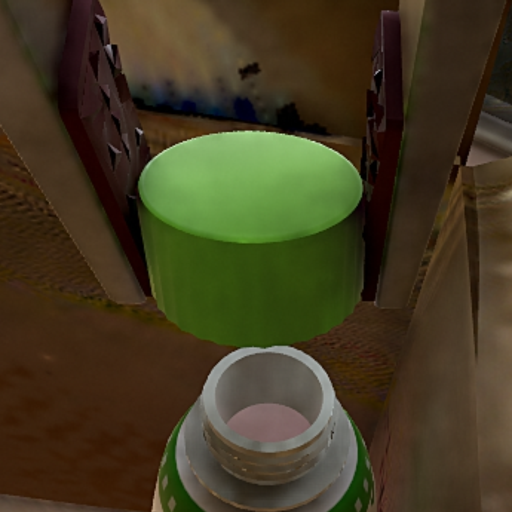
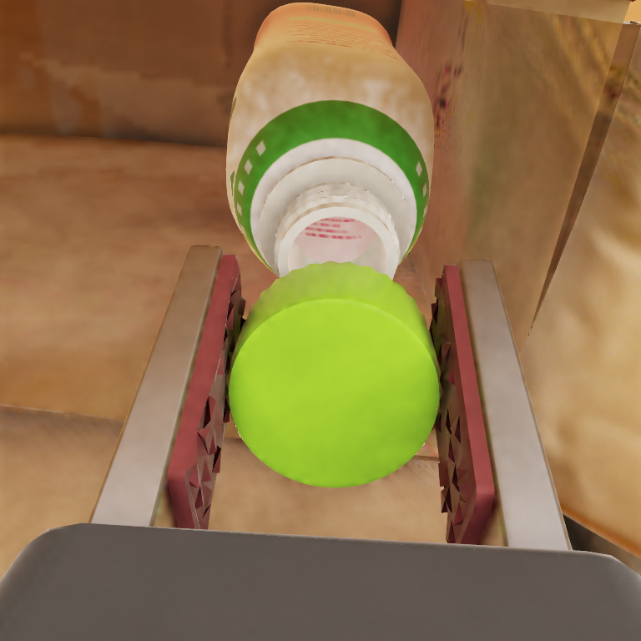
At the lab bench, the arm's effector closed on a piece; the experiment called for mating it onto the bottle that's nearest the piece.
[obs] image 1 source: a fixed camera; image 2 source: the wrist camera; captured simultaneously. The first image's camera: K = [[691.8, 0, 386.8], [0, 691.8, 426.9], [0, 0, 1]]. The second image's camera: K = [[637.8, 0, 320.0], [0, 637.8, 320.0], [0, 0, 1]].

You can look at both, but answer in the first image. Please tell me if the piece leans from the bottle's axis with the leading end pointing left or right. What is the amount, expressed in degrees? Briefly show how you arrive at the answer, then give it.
Leading end at [259, 279]
10 mm back along its center line: [255, 221]
If it were straight, that would be at [259, 230]
The difference has a component of 4.0 px left
At about 7.26 px/mm, that's 4.0 / 7.26 = 0.6 mm
Its back end leans asin(0.6 / 10) = 3° that way, so its leading end points right
Answer: 3° right

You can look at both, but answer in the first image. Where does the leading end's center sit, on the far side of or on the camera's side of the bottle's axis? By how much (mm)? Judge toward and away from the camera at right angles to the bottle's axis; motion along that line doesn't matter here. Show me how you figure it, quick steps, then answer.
The first image: leading end at [259, 279], bottle at [269, 395]
The second image: leading end at [335, 353], bottle at [337, 262]
Let g be the gap along the axis, d the offset away from the first image's camera, and s the offset to the right in the first image
s ≈ -1.8 mm
In the first image it looks 17.5 mm out along the axis: 0.54 g + 0.84 d + 0.01 s = 17.5
In the second image it looks 14.8 mm out along the axis: 0.46 g - 0.88 d + 0.08 s = 14.8
Solving: g = 32.5 mm, d = 0.0 mm
Answer: 0.0 mm

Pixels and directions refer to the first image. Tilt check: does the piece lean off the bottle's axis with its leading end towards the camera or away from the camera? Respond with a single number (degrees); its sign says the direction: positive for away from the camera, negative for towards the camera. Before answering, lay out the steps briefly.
Leading end at [259, 279]
10 mm back along its center line: [255, 221]
If it were straight, that would be at [259, 230]
The difference has a component of 10.8 px away from the camera
At about 5.13 px/mm, that's 10.8 / 5.13 = 2.1 mm
Its back end leans asin(2.1 / 10) = 12° that way, so its leading end points towards the camera
Answer: -12
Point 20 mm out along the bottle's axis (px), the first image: [270, 330]
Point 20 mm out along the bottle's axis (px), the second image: [342, 313]
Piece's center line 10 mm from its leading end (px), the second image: [334, 380]
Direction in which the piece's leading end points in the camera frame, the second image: [0.04, -0.35, 0.94]
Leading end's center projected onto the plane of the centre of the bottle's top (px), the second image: [328, 262]
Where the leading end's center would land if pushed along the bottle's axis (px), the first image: [260, 395]

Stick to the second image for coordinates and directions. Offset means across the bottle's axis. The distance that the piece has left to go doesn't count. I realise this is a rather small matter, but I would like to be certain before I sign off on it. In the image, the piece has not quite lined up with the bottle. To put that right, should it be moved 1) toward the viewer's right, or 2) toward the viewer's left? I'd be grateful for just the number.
1
